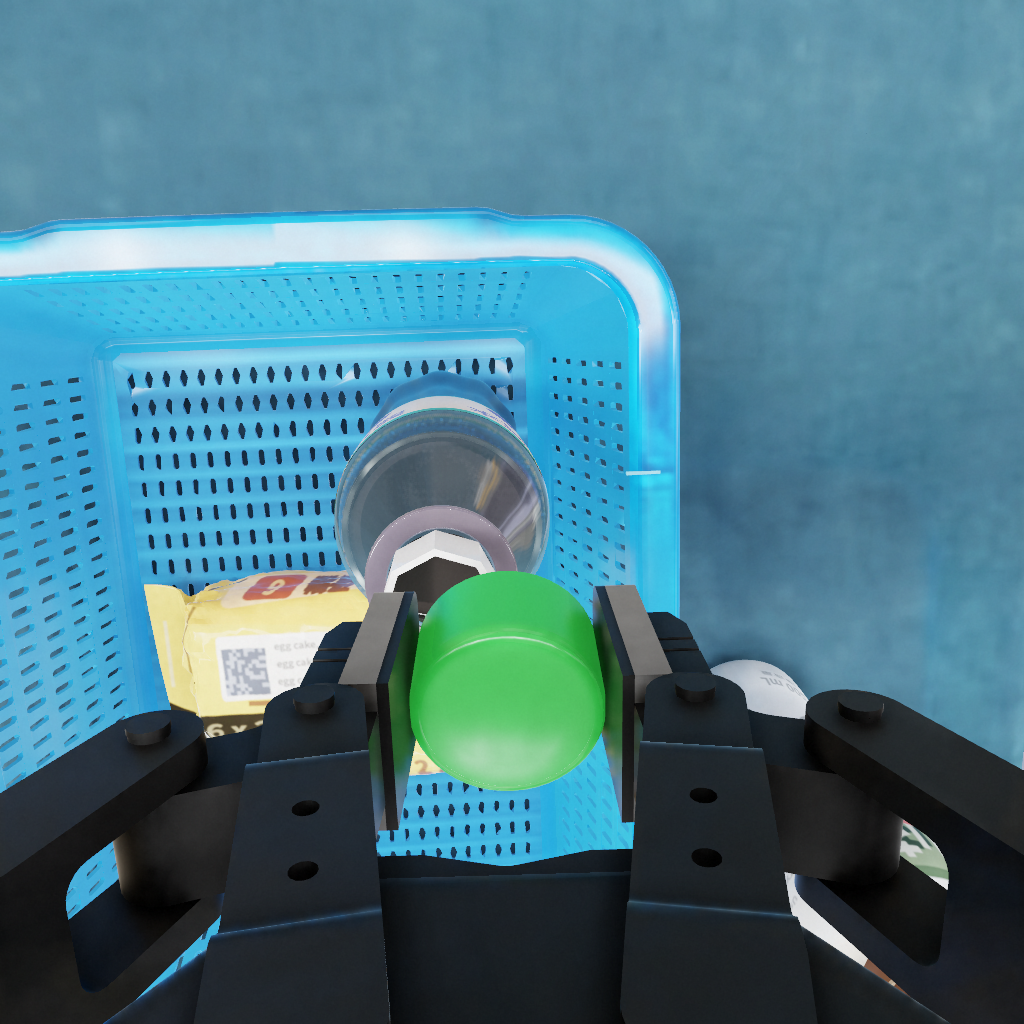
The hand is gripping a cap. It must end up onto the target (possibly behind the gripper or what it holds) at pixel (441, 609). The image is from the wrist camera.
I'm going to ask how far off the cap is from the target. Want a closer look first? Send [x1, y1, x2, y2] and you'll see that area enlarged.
[340, 490, 690, 840]
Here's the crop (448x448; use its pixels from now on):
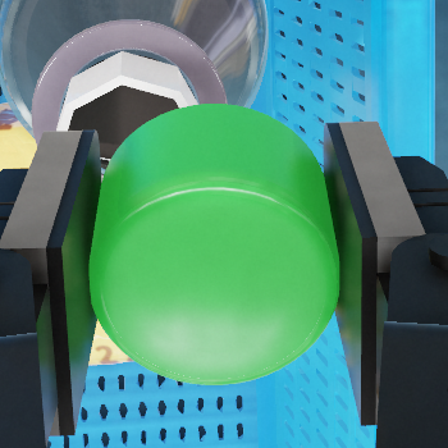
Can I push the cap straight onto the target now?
Not yet. Tilt the cap's tail end 3.9° right and 10.8° toward the camera, pivoting on its leading end. Move the cap 11.6 mm left and 1.6 mm away from the camera. Then slide it straight on.
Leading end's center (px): [213, 205]
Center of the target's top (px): [129, 153]
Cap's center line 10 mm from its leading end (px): [214, 247]
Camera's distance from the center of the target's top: 19.1 cm
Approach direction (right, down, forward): [-0.07, -0.22, 0.97]
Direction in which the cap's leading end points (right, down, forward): [-0.01, -0.40, 0.92]
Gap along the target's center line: 29.6 mm
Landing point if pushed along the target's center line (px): [202, 137]
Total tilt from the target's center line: 11.5°
